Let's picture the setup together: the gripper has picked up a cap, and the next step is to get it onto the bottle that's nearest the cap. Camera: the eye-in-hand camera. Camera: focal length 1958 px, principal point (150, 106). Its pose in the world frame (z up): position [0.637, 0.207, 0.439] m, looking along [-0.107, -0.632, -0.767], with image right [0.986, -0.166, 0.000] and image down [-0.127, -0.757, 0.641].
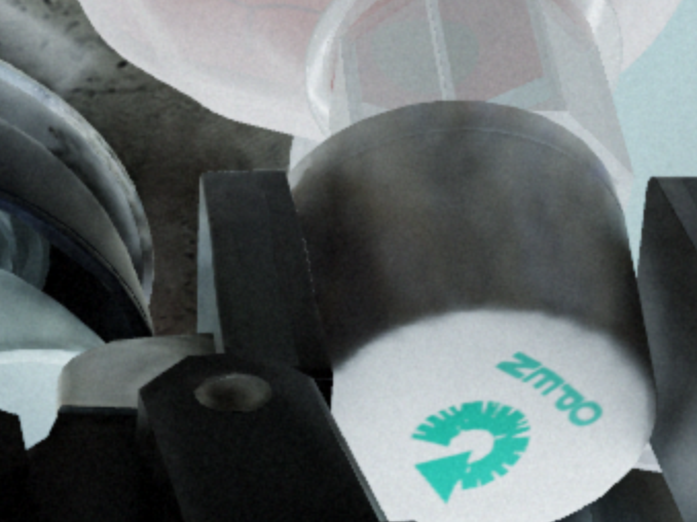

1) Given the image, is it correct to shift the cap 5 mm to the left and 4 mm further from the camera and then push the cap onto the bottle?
No. That move goes the wrong way. Shift the cap 5 mm to the right and 4 mm further from the camera. Then slide it straight on.

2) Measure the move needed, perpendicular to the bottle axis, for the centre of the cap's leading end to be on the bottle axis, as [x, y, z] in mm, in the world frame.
[4.8, -3.5, 0.0]

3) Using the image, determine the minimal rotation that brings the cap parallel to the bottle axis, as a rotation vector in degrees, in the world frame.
[0, 0, 0]

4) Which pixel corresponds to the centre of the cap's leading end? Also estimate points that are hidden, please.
(439, 235)

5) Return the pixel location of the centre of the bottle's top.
(486, 215)

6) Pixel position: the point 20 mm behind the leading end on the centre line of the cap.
(466, 401)

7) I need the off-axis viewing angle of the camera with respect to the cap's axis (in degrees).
44 degrees

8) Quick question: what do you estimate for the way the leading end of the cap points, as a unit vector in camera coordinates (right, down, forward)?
[0.00, -0.64, 0.77]

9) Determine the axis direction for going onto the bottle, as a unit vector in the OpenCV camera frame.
[0.00, -0.64, 0.77]

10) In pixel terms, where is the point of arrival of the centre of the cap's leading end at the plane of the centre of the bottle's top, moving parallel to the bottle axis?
(432, 194)

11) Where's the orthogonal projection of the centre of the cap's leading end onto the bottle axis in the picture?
(494, 257)
